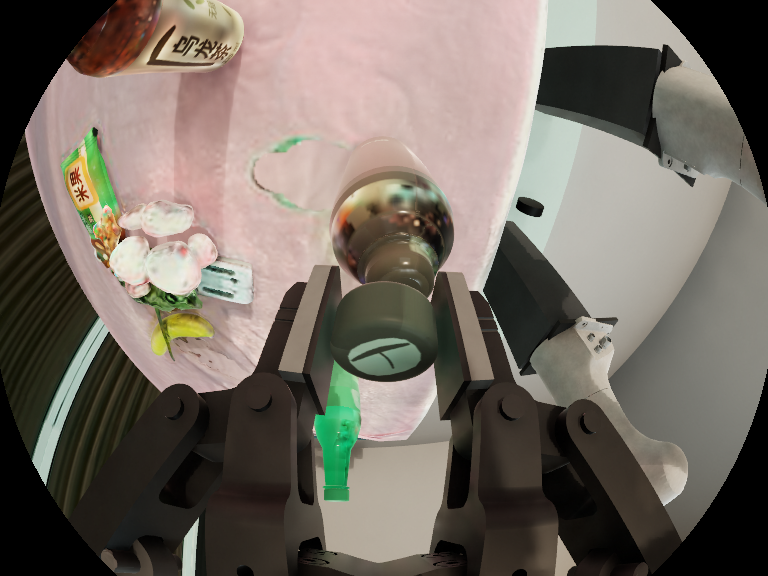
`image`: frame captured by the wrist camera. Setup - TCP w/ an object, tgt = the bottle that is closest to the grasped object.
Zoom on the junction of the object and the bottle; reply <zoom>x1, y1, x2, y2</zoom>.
<zoom>310, 230, 500, 420</zoom>
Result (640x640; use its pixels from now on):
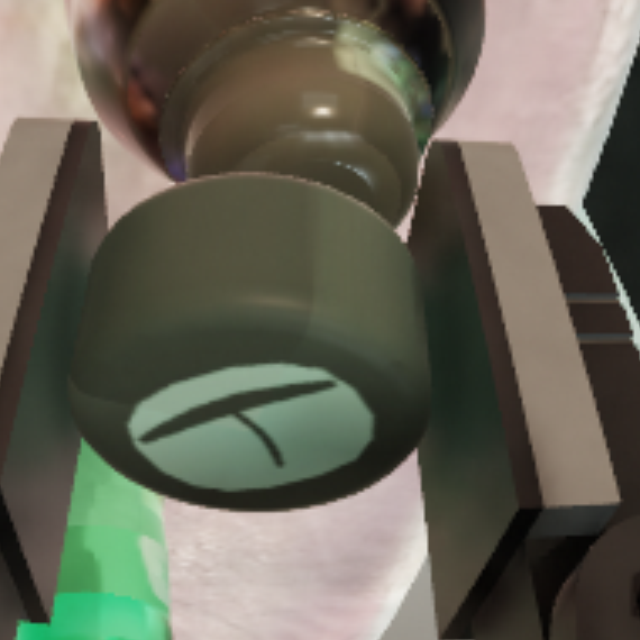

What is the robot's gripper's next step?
Swing the object's back end 5.1° to the right, pivoting on its leading end. Move the object 6.3 mm to the right and 6.4 mm away from the viewer. Then push it straight on.

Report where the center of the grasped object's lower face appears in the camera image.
(256, 290)

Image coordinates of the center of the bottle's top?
(310, 212)

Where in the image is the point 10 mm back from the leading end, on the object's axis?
(254, 379)

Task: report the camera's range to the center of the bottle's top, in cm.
9.7 cm

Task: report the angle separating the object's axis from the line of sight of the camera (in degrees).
47.2°

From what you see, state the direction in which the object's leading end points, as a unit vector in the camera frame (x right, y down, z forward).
[0.02, -0.66, 0.75]

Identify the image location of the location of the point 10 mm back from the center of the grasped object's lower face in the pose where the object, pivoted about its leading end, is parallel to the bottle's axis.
(265, 378)

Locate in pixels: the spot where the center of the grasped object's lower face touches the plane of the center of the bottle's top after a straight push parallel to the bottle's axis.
(244, 174)

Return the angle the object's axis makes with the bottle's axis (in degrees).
5.1°
